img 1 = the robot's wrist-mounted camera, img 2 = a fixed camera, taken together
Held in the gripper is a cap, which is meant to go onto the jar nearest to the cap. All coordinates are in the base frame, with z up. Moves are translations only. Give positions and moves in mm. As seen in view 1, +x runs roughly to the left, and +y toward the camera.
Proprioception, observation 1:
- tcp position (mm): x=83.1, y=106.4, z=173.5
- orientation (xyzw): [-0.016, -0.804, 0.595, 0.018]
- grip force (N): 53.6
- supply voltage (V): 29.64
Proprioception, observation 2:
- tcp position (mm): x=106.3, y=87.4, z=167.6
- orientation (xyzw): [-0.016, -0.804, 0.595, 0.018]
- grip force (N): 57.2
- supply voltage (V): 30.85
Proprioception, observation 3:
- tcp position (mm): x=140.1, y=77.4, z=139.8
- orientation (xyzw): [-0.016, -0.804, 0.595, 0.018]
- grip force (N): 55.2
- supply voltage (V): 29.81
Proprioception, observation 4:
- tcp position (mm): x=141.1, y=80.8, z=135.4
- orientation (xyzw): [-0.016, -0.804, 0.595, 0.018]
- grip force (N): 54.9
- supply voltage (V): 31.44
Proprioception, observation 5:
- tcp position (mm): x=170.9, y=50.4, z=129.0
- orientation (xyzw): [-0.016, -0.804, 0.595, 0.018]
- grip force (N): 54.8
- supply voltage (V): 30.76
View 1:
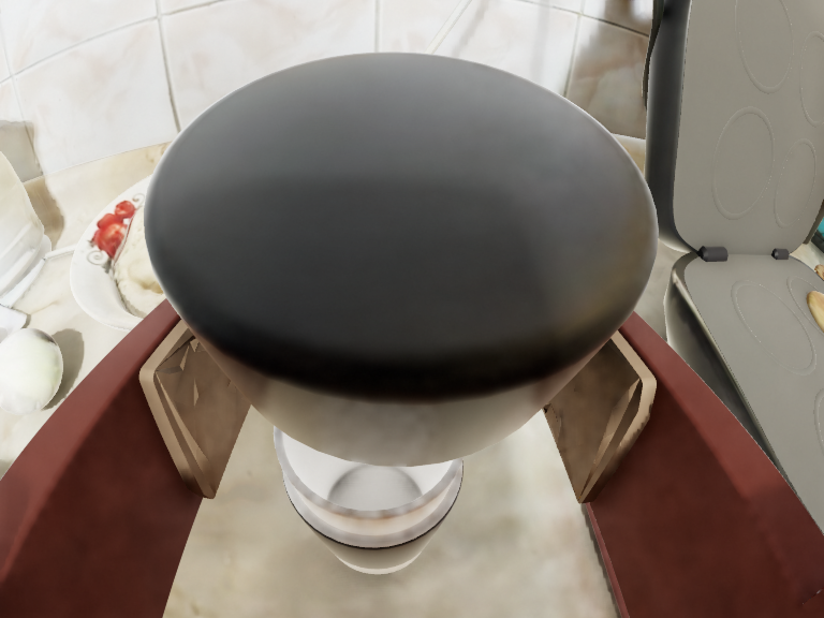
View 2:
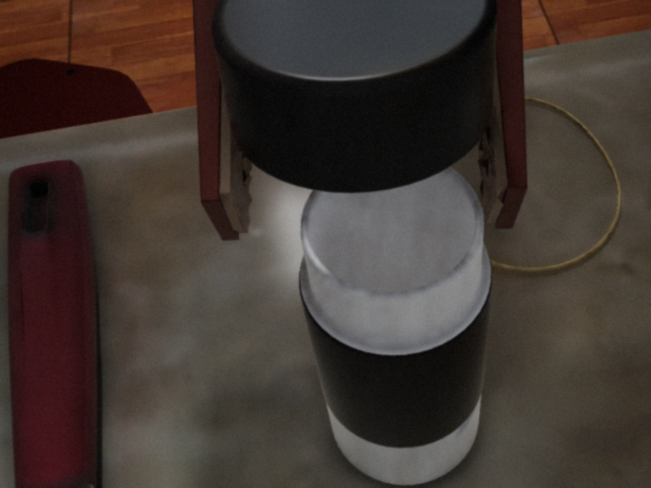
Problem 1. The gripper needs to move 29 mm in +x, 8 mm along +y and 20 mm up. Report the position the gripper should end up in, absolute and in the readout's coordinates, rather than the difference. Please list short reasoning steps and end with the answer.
Now at x=170.9, y=50.4, z=129.0
Move by x=29.0, y=8.0, z=20.0
x: 170.9 + 29.0 = 199.9
y: 50.4 + 8.0 = 58.4
z: 129.0 + 20.0 = 149.0
Final answer: x=199.9, y=58.4, z=149.0
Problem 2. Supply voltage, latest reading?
30.76 V
